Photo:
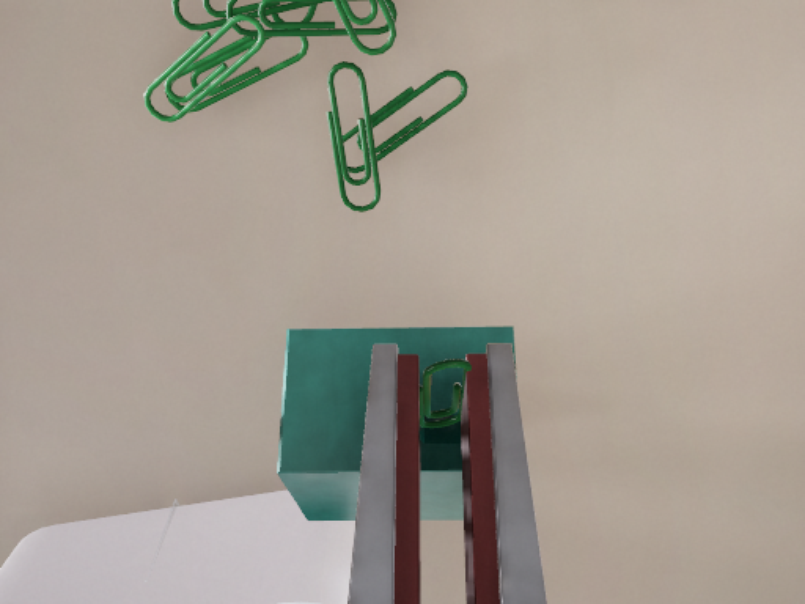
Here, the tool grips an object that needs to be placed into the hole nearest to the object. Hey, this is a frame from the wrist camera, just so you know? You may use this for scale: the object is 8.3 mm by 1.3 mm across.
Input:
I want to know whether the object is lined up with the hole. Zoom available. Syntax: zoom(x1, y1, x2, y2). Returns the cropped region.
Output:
zoom(340, 310, 520, 490)
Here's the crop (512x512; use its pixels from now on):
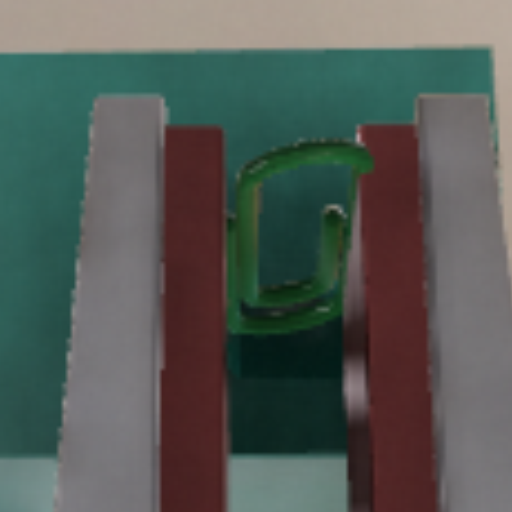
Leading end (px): (286, 325)
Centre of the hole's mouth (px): (321, 336)
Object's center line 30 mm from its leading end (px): (294, 149)
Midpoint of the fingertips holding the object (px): (288, 224)
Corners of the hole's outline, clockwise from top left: (222, 298), (418, 296), (422, 376), (222, 378)
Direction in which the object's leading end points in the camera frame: [0.03, 0.41, 0.91]
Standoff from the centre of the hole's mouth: 2.4 mm
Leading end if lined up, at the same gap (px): (322, 324)
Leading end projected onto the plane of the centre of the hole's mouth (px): (286, 337)
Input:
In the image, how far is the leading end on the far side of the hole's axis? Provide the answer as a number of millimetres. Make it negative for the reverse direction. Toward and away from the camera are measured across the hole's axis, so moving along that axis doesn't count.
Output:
-0.1
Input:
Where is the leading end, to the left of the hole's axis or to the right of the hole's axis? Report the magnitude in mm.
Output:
Left, 2.1 mm
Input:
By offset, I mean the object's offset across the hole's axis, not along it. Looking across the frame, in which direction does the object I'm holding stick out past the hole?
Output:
To the left.
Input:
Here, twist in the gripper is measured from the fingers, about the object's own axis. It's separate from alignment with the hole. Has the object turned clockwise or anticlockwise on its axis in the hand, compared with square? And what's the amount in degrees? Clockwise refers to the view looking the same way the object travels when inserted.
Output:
Anticlockwise, 10 degrees
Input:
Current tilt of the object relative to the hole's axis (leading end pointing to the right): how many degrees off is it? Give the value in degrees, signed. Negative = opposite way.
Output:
-1
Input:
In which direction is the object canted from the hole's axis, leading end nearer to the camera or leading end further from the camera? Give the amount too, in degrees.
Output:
Further, 2 degrees
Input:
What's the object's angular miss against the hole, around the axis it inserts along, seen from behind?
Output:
10 degrees counterclockwise
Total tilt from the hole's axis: 2 degrees
